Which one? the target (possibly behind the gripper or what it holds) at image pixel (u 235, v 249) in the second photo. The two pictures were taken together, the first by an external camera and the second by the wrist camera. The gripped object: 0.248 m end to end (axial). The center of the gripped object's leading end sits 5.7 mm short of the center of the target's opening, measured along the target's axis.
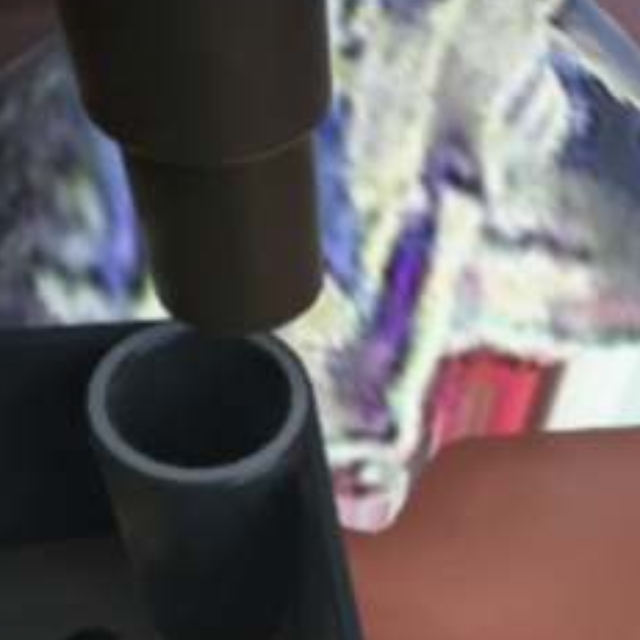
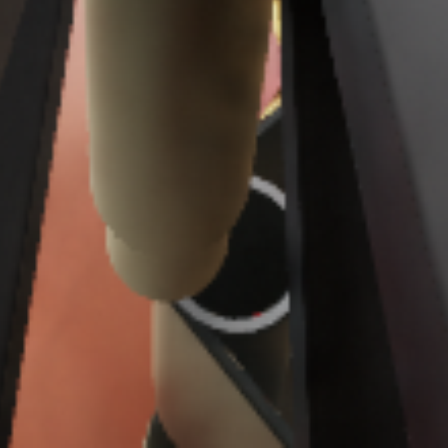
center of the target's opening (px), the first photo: (200, 396)
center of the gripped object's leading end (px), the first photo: (241, 282)
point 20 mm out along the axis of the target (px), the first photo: (178, 208)
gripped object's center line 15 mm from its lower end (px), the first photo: (214, 121)
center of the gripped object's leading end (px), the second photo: (167, 235)
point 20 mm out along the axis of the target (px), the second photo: (247, 154)
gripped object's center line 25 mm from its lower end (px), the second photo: (172, 136)
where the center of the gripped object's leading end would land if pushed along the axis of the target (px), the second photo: (165, 261)
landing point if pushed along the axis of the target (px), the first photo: (244, 330)

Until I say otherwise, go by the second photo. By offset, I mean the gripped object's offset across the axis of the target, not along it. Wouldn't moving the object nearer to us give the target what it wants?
No

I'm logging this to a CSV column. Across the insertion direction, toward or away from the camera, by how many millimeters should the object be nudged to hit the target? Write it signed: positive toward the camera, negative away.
-2.2

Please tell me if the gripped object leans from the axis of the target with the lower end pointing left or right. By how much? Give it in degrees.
0 deg

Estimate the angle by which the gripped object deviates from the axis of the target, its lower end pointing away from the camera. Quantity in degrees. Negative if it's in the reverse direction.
6

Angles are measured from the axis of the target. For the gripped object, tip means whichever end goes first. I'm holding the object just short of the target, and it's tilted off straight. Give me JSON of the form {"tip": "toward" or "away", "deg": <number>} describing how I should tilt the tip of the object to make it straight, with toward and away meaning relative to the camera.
{"tip": "toward", "deg": 6}

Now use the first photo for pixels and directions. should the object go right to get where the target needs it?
no

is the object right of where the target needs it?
yes

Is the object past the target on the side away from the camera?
Yes

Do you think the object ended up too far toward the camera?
No
